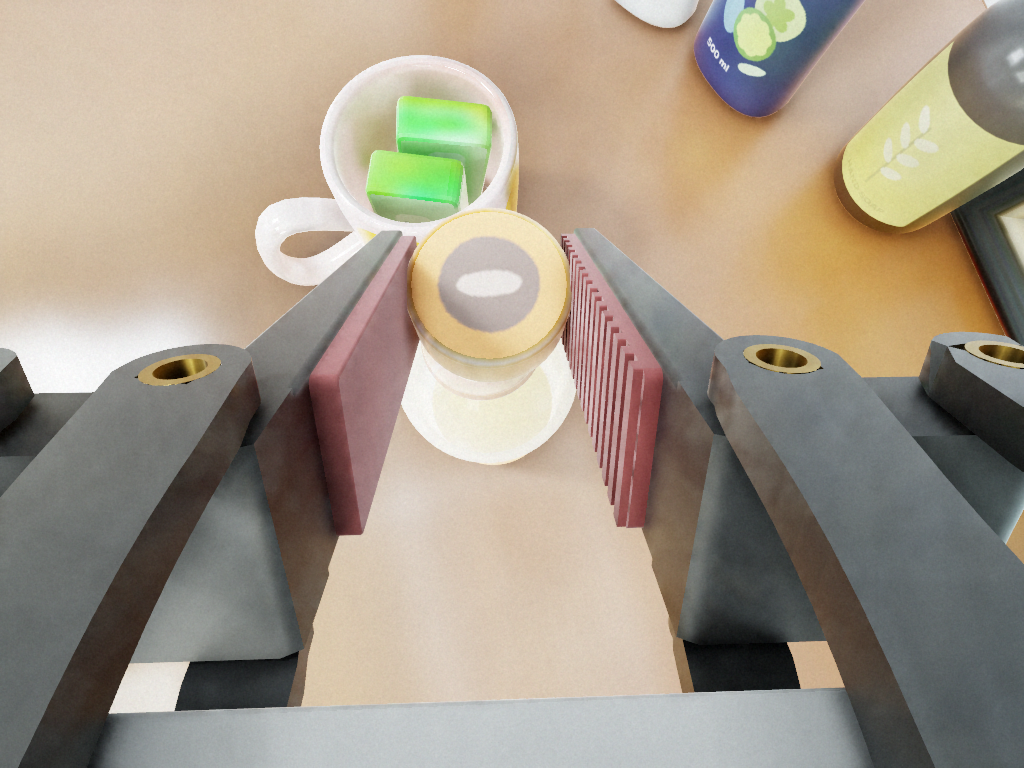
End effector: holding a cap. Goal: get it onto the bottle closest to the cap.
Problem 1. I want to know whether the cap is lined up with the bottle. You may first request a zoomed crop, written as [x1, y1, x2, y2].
[340, 190, 620, 470]
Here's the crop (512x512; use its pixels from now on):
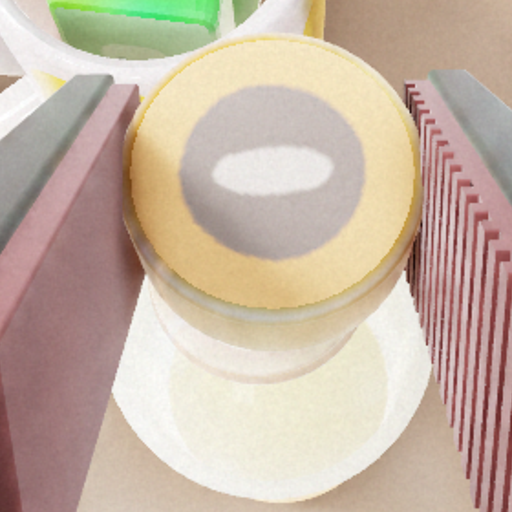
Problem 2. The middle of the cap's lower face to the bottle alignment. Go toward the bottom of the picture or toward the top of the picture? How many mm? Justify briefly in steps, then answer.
Bottom at (274, 214), bottle at (258, 265)
Gap along the axis ≈ 36.6 mm
Pushed straight on, it lands at (280, 285)
Its miss has a component of 19.6 px toward the bottom of the picture
Scale that way ≈ 6.48 px/mm
Offset = 19.6 / 6.48 = 3.0 mm
So: Up, 3.0 mm
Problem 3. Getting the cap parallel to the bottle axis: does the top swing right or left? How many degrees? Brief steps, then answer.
Bottom at (274, 214)
10 mm back along its center line: (273, 183)
If it were straight, that would be at (272, 187)
The difference has a component of 1.2 px right
At about 9.45 px/mm, that's 1.2 / 9.45 = 0.1 mm
Its top leans asin(0.1 / 10) = 1° that way, so its bottom points left
So: Left, 1°
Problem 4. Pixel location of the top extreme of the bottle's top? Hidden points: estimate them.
(259, 159)
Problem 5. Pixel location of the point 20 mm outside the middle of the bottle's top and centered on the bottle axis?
(252, 228)
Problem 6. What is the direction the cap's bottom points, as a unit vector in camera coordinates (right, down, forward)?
[-0.03, 0.20, 0.98]
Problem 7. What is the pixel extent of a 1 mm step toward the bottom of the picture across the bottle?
6.5
